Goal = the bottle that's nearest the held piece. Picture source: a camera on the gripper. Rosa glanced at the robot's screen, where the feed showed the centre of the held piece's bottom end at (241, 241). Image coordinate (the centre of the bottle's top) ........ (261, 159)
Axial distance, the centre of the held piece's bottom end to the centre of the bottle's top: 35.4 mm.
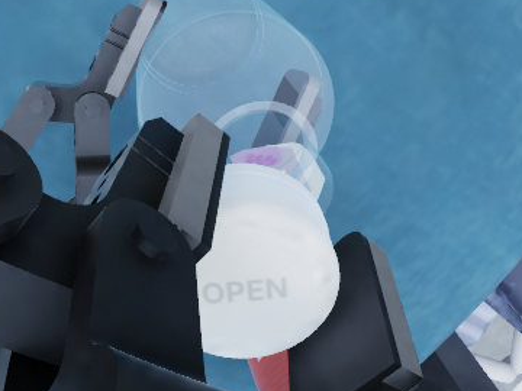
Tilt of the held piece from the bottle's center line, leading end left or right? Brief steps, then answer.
Leading end at (241, 241)
10 mm back along its center line: (243, 268)
If it were straight, that would be at (251, 273)
The difference has a component of 6.0 px left
At about 5.62 px/mm, that's 6.0 / 5.62 = 1.1 mm
Its tail end leans asin(1.1 / 10) = 6° that way, so its leading end points right
Answer: right

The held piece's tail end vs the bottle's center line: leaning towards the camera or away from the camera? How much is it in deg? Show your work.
Leading end at (241, 241)
10 mm back along its center line: (243, 268)
If it were straight, that would be at (251, 273)
The difference has a component of 6.4 px towards the camera
At about 4.26 px/mm, that's 6.4 / 4.26 = 1.5 mm
Its tail end leans asin(1.5 / 10) = 9° that way, so its leading end points away from the camera
Answer: 9° towards

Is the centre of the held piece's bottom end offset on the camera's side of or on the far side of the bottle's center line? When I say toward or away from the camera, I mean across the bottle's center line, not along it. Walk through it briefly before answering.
Leading end at (241, 241), bottle at (261, 159)
Gap along the axis ≈ 35.4 mm
Pushed straight on, it lands at (214, 160)
Its miss has a component of 16.8 px towards the camera
Scale that way ≈ 3.5 px/mm
Offset = 16.8 / 3.5 = 4.8 mm
Answer: camera's side
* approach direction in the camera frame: [-0.22, -0.27, 0.94]
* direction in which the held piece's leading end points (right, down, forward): [-0.07, -0.17, 0.98]
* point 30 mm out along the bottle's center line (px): (293, 223)
